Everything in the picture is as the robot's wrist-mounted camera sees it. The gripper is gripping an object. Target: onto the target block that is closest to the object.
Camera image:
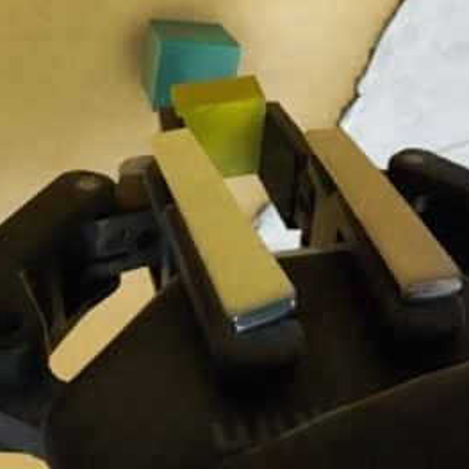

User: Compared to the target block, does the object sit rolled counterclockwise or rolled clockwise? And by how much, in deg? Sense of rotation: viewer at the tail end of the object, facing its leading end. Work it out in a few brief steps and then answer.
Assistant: Across its leading end, its midline runs from (174, 122) to (256, 111)
Matched to the target block, that would run from (174, 113) to (255, 119)
So it's rolled about 14° counterclockwise
So: 14 degrees counterclockwise

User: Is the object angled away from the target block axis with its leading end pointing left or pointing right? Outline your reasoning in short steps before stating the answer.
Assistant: Leading end at (215, 116)
10 mm back along its center line: (221, 133)
If it were straight, that would be at (225, 132)
The difference has a component of 3.9 px left
At about 3.28 px/mm, that's 3.9 / 3.28 = 1.2 mm
Its tail end leans asin(1.2 / 10) = 7° that way, so its leading end points right
So: Right

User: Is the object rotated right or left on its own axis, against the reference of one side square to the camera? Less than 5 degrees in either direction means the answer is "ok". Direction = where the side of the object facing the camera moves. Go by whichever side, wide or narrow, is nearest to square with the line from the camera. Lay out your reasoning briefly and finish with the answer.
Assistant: Across its leading end, its midline runs from (174, 122) to (256, 111)
Square to the camera, that would run from (176, 129) to (255, 104)
So it's rolled about 11° right
So: Right
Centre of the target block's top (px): (197, 79)
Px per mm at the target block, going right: 2.7
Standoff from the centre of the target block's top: 30.8 mm
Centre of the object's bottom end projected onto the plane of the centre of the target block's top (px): (191, 77)
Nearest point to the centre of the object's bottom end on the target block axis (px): (222, 118)
